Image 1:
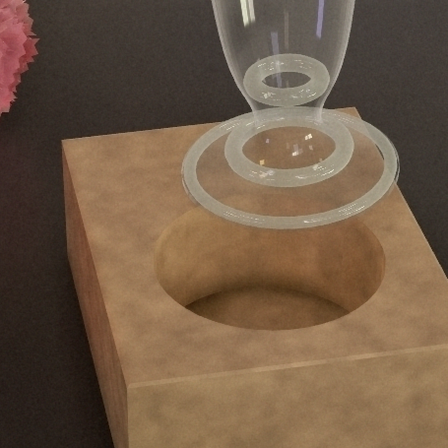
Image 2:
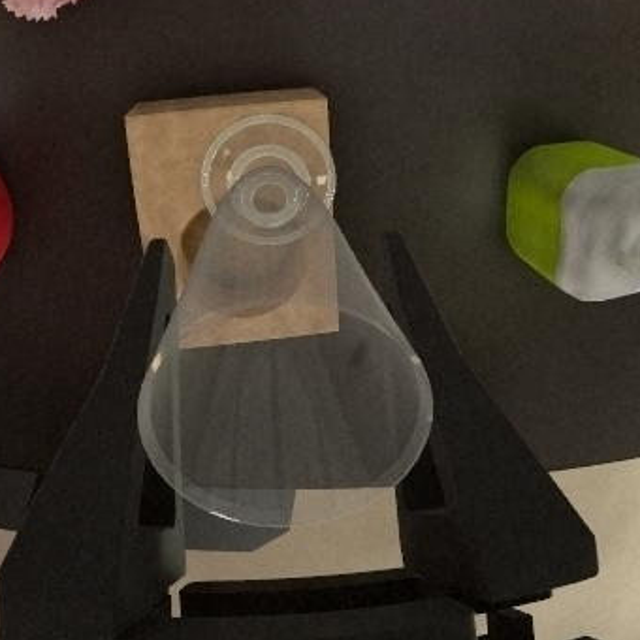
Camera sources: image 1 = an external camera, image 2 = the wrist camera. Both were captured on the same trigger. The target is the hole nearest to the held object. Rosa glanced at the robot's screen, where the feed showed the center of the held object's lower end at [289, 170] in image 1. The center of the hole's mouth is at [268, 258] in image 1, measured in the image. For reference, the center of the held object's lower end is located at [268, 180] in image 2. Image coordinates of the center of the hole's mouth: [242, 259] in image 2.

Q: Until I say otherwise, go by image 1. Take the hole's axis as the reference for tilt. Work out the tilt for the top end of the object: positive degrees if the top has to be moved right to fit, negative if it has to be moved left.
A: +3°
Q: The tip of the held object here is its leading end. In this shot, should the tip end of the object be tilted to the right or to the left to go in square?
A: It should be tilted to the left.
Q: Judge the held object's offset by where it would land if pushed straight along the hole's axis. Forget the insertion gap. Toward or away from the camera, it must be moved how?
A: Toward the camera
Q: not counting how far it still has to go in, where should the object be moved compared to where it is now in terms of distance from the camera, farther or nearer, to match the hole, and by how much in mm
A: nearer, 35 mm
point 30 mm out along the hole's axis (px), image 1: [271, 148]
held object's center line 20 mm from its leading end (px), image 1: [287, 100]
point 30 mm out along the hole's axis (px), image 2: [246, 291]
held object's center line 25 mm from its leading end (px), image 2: [269, 199]
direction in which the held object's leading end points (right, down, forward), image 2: [-0.13, -0.28, 0.95]
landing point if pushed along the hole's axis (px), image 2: [268, 179]
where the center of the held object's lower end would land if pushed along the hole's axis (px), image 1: [289, 176]
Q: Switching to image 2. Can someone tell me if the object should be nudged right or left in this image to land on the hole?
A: It should be nudged left.
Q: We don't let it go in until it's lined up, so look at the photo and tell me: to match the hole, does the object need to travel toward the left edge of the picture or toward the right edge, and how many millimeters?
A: Toward the left edge, 16 mm
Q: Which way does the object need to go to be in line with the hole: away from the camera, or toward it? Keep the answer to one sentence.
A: It needs to go away from the camera.
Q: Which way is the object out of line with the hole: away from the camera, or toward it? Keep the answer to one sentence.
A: It is out of line toward the camera.
